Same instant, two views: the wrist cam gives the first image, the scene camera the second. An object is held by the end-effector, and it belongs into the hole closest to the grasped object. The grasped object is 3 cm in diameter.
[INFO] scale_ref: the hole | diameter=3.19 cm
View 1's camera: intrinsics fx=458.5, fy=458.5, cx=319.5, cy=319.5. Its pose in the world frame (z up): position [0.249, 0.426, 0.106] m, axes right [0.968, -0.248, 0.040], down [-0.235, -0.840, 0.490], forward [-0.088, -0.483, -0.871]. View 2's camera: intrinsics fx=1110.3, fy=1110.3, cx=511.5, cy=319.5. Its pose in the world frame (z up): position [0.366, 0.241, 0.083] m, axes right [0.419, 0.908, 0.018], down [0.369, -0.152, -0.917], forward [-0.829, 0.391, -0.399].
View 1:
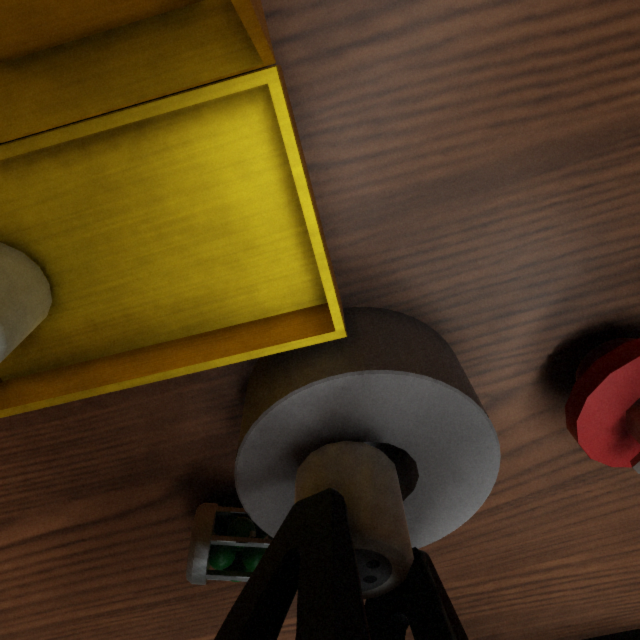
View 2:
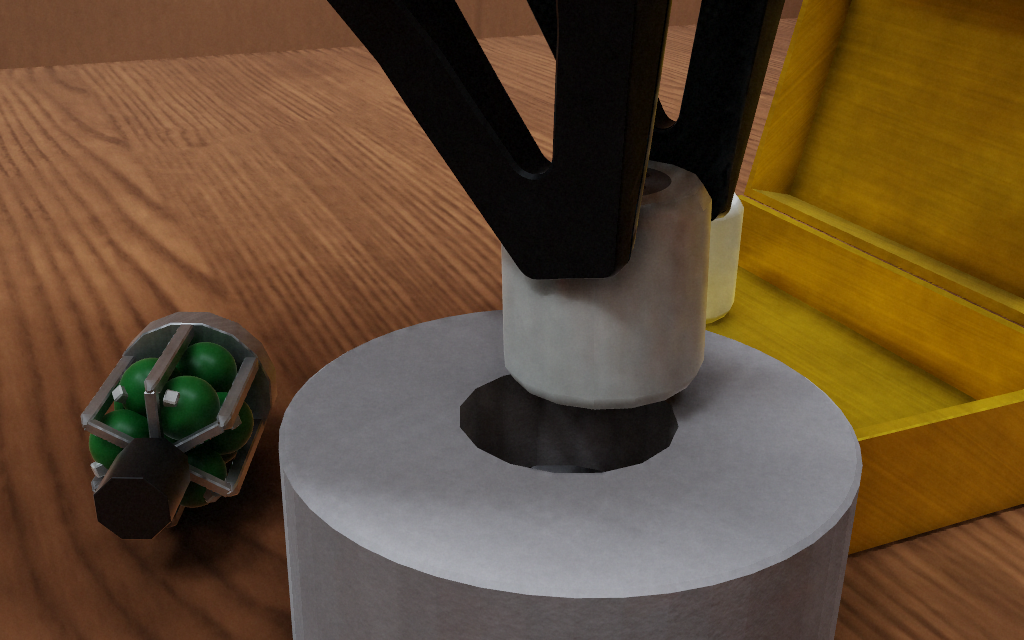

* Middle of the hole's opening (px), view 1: x=367, y=479
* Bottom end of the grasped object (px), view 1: x=345, y=473
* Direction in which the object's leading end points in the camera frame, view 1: [-0.02, -0.52, 0.85]
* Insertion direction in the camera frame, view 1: [-0.04, -0.49, 0.87]
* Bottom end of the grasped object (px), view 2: x=602, y=369
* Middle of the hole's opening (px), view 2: x=567, y=416
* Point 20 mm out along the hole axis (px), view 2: x=573, y=290
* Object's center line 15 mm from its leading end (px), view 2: x=603, y=278
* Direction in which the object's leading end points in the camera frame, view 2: [0.02, 0.92, 0.38]
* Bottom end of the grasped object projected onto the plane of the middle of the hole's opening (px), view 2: x=601, y=390
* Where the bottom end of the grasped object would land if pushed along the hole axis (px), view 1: x=344, y=464
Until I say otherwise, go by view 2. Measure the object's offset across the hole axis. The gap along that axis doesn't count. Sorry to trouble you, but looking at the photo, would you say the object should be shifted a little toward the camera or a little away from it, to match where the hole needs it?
toward
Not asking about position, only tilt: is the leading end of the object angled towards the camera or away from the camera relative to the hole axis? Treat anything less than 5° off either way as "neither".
neither
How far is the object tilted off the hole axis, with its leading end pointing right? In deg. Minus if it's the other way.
+2
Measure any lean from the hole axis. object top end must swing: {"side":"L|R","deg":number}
{"side":"R","deg":2}
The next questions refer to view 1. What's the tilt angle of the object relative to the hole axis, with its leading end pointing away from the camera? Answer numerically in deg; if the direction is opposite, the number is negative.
-2
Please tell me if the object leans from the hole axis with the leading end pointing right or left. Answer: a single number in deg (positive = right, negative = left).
+2
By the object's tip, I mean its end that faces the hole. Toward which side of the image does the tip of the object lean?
Right
